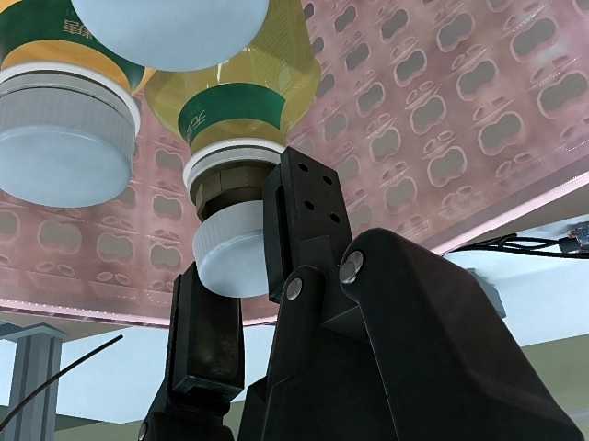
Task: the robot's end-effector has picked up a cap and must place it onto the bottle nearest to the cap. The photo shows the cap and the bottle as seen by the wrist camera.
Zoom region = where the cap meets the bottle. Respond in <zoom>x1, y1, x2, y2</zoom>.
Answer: <zoom>110, 120, 300, 310</zoom>
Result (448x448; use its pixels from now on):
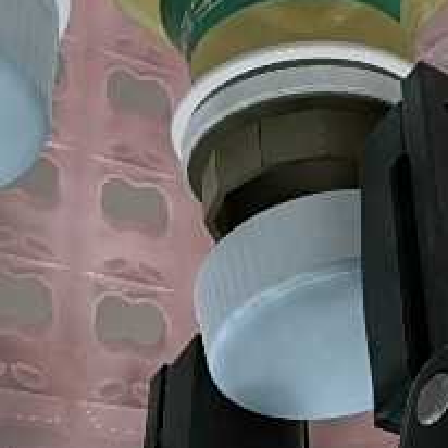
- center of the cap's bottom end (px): (327, 278)
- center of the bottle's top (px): (318, 219)
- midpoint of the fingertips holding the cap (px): (327, 254)
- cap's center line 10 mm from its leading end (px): (341, 333)
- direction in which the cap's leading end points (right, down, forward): [-0.25, -0.76, 0.60]
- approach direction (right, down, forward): [-0.13, -0.86, 0.48]
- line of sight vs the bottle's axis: 60°
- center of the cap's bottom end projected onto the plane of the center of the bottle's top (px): (322, 225)
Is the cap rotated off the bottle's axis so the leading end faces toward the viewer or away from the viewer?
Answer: away
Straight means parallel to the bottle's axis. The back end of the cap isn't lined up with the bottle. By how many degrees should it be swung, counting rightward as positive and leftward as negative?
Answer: -6°
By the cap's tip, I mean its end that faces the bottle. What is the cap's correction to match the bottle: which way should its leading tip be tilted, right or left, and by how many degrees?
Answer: Right, 6 degrees
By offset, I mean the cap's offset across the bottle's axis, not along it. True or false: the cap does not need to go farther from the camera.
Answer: True
